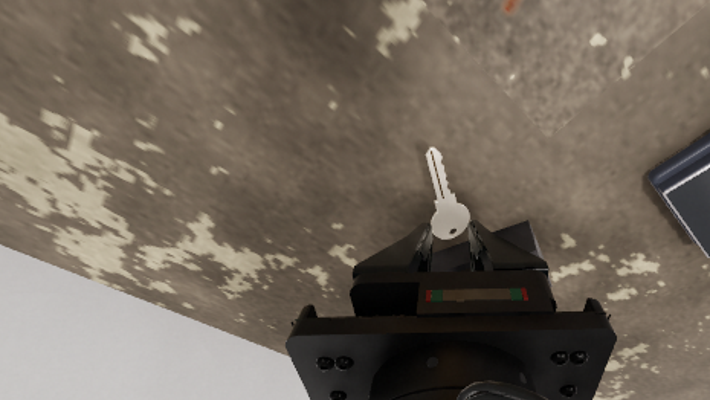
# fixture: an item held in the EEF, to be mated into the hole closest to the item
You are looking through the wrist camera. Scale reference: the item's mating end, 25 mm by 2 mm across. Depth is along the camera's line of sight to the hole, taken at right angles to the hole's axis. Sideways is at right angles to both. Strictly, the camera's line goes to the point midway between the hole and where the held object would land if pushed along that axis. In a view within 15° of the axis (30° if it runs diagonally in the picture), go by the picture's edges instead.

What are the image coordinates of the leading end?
(454, 236)
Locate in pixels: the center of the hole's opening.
(462, 267)
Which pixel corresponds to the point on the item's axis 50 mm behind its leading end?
(436, 167)
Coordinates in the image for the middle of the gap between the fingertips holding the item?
(451, 233)
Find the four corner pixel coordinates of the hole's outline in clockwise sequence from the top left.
(443, 270), (482, 257), (482, 263), (442, 276)
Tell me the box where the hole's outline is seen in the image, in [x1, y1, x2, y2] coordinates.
[442, 257, 482, 276]
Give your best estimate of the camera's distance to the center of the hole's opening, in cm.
22.1 cm
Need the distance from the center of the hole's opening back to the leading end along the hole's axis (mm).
25.5 mm
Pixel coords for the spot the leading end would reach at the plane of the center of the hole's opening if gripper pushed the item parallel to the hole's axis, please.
(470, 263)
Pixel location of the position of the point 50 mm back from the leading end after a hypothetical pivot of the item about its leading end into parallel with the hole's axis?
(414, 171)
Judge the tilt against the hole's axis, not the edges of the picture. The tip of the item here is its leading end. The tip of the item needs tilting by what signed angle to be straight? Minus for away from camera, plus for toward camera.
+8°
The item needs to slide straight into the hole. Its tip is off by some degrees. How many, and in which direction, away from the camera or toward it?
8 degrees, away from the camera.
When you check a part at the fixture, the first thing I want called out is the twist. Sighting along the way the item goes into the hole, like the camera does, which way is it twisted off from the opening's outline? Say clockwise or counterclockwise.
counterclockwise
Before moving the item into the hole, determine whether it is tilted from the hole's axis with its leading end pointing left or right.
Left
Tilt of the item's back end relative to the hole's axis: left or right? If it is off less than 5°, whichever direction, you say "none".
Right
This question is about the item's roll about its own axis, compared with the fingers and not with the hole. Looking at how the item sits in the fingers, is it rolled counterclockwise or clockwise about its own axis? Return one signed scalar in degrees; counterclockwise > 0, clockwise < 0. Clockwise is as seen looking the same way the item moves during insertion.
+24
